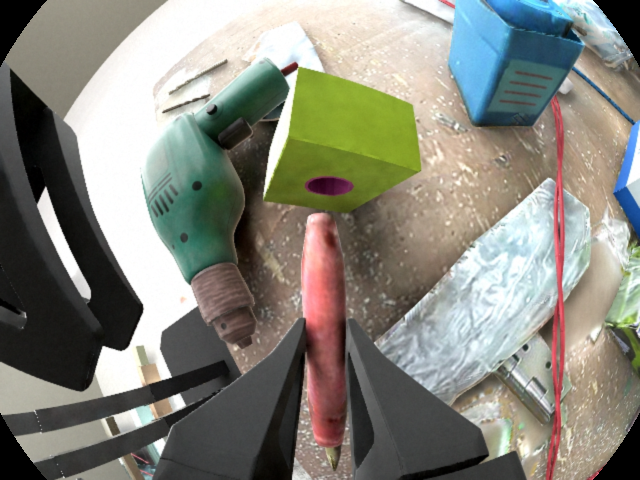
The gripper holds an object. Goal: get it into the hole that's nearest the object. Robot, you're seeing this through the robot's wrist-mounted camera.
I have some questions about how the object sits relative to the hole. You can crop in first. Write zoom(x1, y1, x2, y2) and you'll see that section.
zoom(140, 80, 430, 370)
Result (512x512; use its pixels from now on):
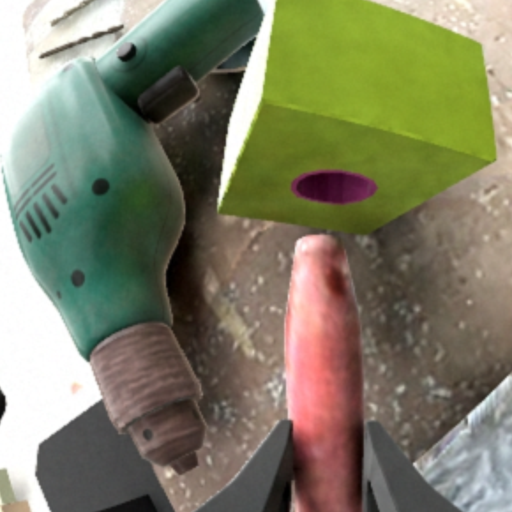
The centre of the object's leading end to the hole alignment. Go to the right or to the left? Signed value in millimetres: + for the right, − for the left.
3.1
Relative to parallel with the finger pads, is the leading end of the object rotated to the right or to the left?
left
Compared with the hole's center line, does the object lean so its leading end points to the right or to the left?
left
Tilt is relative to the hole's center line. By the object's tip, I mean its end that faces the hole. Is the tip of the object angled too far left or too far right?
Too far left
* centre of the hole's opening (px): [333, 188]
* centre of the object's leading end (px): [318, 241]
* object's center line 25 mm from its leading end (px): [321, 335]
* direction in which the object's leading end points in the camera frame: [-0.03, -0.98, 0.18]
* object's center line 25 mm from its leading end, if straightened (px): [313, 335]
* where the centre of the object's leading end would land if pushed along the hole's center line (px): [321, 188]
